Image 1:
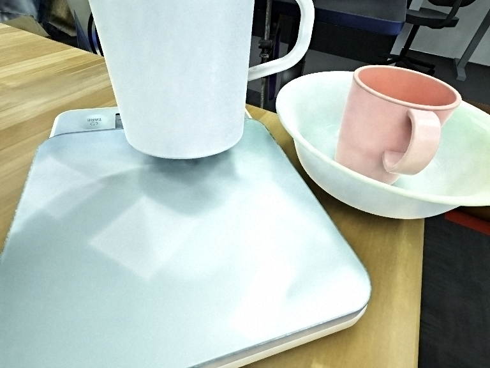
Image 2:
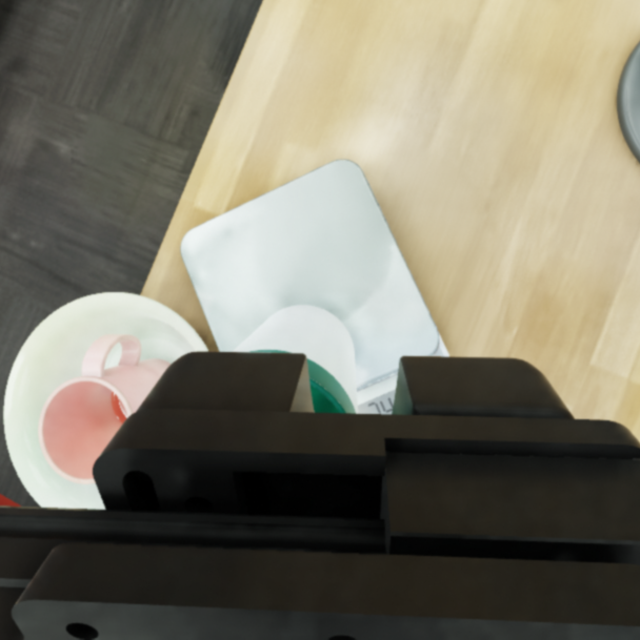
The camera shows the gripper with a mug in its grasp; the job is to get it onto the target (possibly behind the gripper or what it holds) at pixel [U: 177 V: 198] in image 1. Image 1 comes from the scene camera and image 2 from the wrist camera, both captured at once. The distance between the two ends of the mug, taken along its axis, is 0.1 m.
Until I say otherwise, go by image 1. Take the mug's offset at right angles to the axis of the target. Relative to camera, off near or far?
Far
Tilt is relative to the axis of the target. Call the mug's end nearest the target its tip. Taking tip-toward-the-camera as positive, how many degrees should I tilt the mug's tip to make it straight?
-8 degrees
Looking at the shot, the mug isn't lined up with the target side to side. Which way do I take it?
Left
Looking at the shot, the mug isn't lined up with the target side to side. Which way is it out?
Right
